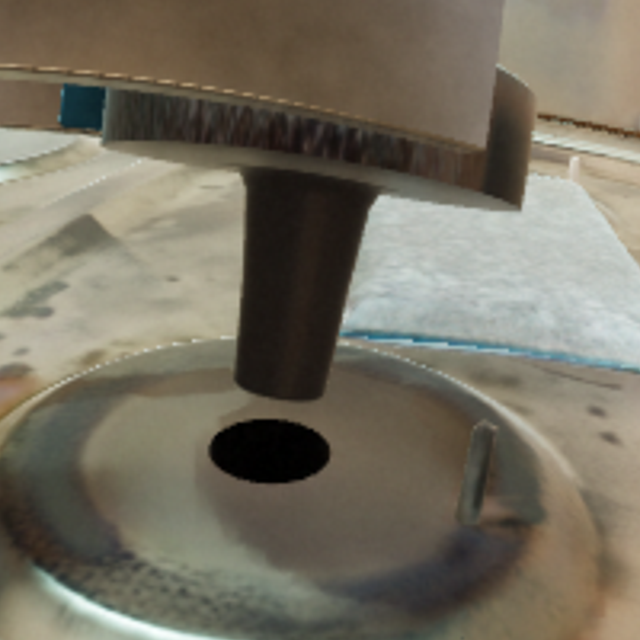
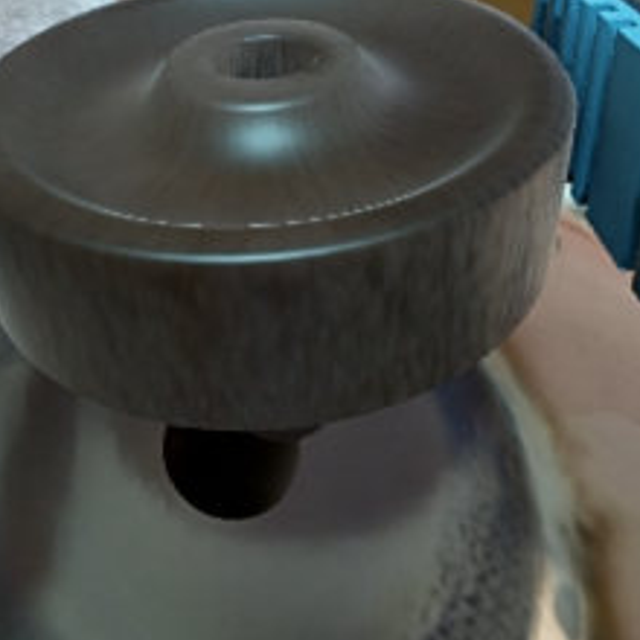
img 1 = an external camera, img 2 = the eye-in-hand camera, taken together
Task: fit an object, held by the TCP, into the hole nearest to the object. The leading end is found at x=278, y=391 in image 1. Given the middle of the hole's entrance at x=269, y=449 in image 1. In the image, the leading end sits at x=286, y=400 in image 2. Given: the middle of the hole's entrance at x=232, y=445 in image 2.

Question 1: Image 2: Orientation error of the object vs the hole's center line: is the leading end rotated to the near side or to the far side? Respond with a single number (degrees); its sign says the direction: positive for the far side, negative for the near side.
-6
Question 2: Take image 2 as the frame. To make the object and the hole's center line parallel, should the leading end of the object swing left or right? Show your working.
Leading end at x=286, y=400
50 mm back along its center line: x=262, y=86
If it were straight, that would be at x=387, y=145
The difference has a component of 140.8 px left
At about 9.61 px/mm, that's 140.8 / 9.61 = 14.7 mm
Its top leans asin(14.7 / 50) = 17° that way, so its leading end points right
Answer: left
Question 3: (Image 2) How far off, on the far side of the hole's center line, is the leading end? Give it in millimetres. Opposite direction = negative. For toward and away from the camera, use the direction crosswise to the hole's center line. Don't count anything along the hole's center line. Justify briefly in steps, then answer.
Image 2: leading end at x=286, y=400, hole at x=232, y=445
Image 1: leading end at x=278, y=391, hole at x=269, y=449
Let g be the gap along the axis, d the offset away from image 2's camera, and s the offset to the right in image 2
s ≈ 5.1 mm
In image 2 it looks 7.8 mm out along the axis: 0.44 g + 0.9 d - 0.04 s = 7.8
In image 1 it looks 9.3 mm out along the axis: 0.85 g - 0.06 d - 0.53 s = 9.3
Solving: g = 14.3 mm, d = 1.9 mm
Answer: +1.9
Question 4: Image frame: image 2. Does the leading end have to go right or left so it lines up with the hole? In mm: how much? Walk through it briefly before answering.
Leading end at x=286, y=400, hole at x=232, y=445
Gap along the axis ≈ 14.3 mm
Pushed straight in, it lands at x=267, y=446
Its miss has a component of 33.6 px right
Scale that way ≈ 6.56 px/mm
Offset = 33.6 / 6.56 = 5.1 mm
Answer: left, 5.1 mm
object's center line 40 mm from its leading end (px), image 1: x=313, y=141
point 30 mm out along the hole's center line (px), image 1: x=270, y=287
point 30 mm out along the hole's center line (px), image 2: x=269, y=335
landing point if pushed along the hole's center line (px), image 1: x=277, y=466
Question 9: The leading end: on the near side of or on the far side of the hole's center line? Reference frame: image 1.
near side
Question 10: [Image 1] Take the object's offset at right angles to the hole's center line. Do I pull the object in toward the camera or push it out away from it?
Push it out away from the camera, 5.3 mm.
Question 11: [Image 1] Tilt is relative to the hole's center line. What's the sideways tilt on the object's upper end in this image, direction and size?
Right, 8°
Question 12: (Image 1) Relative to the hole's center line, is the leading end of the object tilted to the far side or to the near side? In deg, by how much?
near side, 16°
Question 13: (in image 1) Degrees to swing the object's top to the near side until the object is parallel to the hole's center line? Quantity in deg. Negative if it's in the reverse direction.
+16
